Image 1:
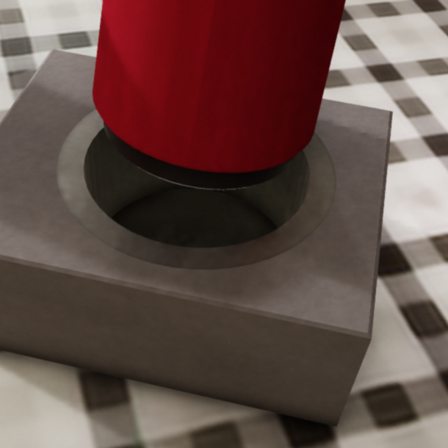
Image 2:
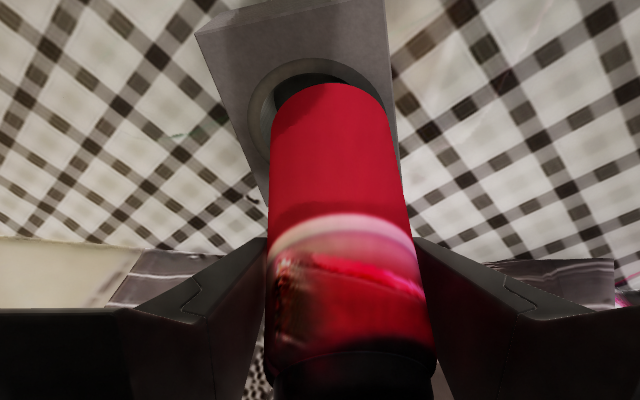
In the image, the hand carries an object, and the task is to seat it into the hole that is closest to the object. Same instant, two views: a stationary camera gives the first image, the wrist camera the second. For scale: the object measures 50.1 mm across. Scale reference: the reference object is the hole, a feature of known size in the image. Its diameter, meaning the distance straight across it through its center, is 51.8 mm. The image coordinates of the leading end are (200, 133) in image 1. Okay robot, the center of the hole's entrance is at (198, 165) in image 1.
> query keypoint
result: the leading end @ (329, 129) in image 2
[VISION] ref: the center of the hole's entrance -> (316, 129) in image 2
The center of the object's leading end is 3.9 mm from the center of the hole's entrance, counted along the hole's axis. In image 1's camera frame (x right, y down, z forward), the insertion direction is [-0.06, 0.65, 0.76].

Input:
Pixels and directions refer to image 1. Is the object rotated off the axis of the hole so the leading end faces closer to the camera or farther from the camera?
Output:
closer
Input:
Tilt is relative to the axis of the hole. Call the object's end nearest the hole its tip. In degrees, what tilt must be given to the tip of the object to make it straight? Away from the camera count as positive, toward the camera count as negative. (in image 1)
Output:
+6°
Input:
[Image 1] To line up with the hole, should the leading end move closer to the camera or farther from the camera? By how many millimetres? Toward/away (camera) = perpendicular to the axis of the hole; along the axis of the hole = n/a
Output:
closer, 6.8 mm
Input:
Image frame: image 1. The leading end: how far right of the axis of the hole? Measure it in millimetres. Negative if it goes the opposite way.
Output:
+0.1
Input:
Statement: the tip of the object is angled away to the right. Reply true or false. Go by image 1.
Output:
false
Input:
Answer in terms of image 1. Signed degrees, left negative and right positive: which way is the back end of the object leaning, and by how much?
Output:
+6°
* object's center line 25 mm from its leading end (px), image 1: (218, 30)
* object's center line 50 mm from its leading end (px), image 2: (336, 209)
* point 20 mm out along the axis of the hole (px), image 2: (310, 153)
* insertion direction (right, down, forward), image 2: [0.10, -0.64, 0.76]
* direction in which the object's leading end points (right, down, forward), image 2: [-0.03, -0.69, 0.73]
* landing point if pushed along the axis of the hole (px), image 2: (330, 124)
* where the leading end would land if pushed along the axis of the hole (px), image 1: (199, 146)
